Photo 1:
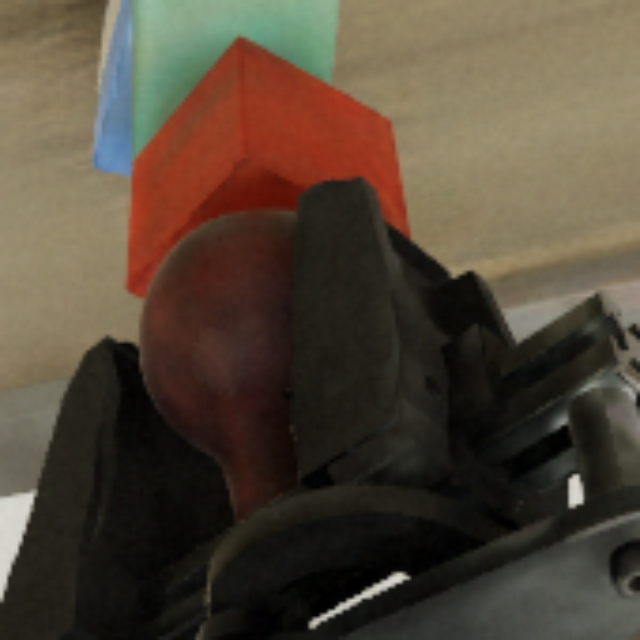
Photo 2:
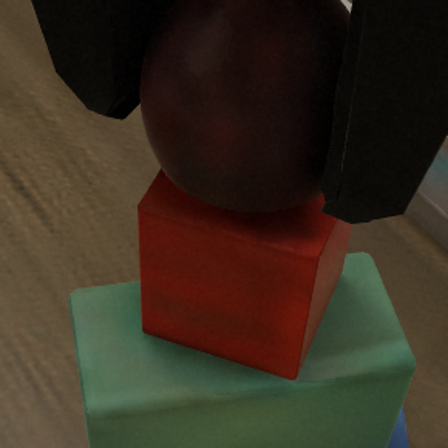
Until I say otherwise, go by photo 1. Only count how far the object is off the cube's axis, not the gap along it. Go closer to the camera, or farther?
Farther.
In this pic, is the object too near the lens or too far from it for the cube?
Too near
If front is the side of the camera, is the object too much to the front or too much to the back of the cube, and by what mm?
Too much to the front, 1.7 mm.
